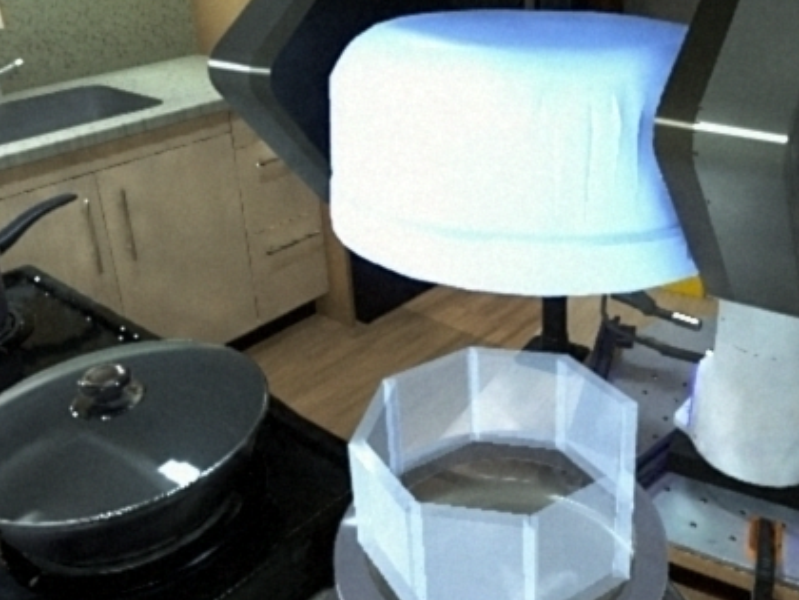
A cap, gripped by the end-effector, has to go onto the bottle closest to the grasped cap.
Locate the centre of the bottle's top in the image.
[496, 423]
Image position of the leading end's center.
[532, 214]
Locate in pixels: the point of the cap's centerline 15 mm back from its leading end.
[541, 27]
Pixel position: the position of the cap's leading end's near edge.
[541, 299]
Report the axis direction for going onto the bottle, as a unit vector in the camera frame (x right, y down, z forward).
[0.03, 0.93, 0.37]
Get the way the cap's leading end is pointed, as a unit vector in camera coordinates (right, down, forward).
[-0.02, 0.95, 0.32]
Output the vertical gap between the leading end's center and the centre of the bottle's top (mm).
21 mm
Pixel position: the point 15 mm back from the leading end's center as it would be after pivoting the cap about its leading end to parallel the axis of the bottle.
[531, 29]
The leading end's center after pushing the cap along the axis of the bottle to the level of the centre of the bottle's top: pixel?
[534, 430]
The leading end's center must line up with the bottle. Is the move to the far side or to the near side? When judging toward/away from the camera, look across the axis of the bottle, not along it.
Far side
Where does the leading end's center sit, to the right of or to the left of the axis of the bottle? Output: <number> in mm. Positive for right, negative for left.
3
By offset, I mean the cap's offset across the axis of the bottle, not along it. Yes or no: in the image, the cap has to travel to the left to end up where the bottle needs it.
Yes
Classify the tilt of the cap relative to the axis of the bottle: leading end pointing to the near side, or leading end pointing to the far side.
Near side
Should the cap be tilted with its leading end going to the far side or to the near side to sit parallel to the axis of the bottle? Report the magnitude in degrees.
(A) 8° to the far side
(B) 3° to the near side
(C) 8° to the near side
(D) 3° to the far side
D
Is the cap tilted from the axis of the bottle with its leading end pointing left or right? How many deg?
Left, 3°
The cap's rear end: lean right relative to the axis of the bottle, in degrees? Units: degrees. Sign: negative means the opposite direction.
3
